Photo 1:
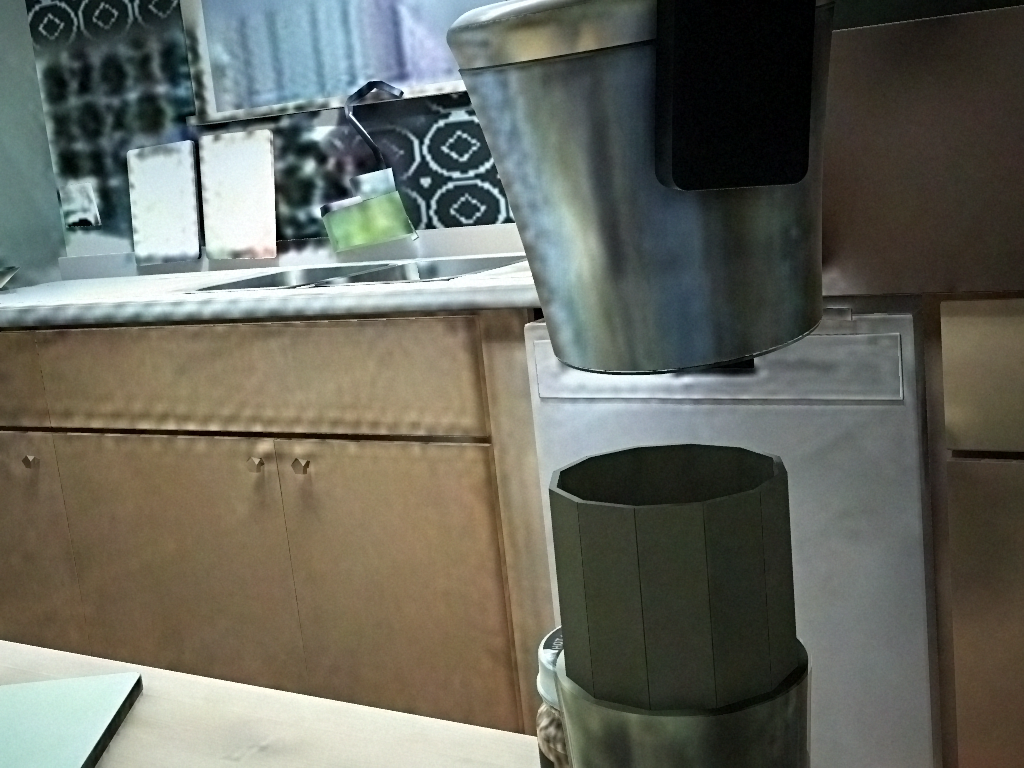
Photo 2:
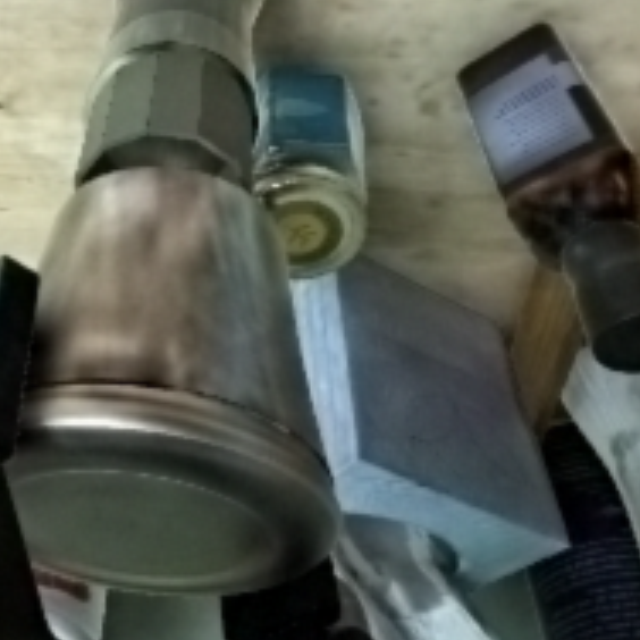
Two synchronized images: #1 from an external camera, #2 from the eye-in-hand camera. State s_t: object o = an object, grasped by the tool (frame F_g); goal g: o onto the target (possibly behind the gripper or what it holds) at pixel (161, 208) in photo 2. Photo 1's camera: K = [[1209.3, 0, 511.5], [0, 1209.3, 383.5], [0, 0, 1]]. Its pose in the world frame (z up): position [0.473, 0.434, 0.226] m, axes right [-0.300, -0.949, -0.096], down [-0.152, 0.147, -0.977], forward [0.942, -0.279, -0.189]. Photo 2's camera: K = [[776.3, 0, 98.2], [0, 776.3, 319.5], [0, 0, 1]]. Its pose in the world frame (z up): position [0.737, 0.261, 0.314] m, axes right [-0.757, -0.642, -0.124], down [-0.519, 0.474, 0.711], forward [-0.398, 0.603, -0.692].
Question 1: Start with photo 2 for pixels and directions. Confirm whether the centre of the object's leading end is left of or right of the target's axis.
Right

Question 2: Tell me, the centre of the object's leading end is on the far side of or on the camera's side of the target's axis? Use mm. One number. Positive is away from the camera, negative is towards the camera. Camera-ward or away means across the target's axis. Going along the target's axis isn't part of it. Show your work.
Photo 2: leading end at [166, 252], target at [161, 208]
Photo 1: leading end at [685, 332], target at [666, 472]
Let g be the gap along the axis, d the offset away from photo 2's camera, and s the offset to the right in photo 2
s ≈ 2.2 mm
In photo 2 it looks 9.0 mm out along the axis: 0.61 g + 0.79 d - 0.01 s = 9.0
In photo 1 it looks 24.9 mm out along the axis: 0.96 g - 0.24 d - 0.12 s = 24.9
Solving: g = 24.4 mm, d = -7.4 mm
Answer: -7.4

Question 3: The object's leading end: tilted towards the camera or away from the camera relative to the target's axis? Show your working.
If it were straight, the object would be seen about 41° from end-on
It's seen about 48° from end-on
Its back end leans 48 - 41 = 7° away from the camera, so its leading end points towards the camera
Answer: Towards

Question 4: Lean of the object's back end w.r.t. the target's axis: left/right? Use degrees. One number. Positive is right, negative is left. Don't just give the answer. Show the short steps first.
Leading end at [166, 252]
50 mm back along its center line: [140, 472]
If it were straight, that would be at [146, 453]
The difference has a component of 4.0 px left
At about 6.04 px/mm, that's 4.0 / 6.04 = 0.7 mm
Its back end leans asin(0.7 / 50) = 1° that way, so its leading end points right
Answer: -1
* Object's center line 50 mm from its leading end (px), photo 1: [645, 48]
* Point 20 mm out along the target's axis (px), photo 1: [658, 363]
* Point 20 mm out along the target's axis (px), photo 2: [154, 264]
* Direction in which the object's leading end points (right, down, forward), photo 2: [0.14, -0.79, 0.59]
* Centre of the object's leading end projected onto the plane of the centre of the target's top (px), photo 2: [173, 183]
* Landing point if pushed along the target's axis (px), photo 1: [694, 462]

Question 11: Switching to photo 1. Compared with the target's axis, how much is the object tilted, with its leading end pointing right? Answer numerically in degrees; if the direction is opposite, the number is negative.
4

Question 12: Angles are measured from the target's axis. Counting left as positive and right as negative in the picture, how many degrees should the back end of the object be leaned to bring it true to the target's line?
-4°

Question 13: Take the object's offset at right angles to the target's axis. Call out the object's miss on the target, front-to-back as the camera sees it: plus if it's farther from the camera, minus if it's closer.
+5.5 mm

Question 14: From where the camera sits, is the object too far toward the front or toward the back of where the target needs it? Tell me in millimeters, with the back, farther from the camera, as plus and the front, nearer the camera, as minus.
+5.5 mm
